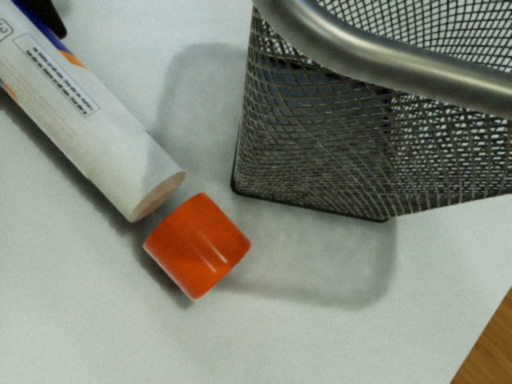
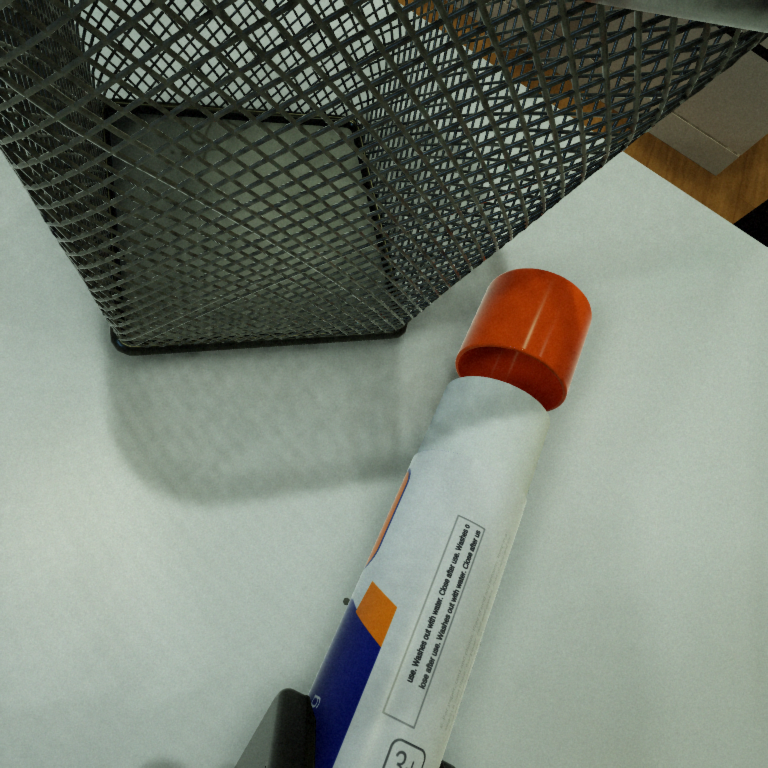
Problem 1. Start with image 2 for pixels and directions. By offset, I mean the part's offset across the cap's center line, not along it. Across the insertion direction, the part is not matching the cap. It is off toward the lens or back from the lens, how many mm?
Toward the lens, 1.7 mm.
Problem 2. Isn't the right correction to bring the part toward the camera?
No
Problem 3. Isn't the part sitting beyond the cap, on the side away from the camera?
No
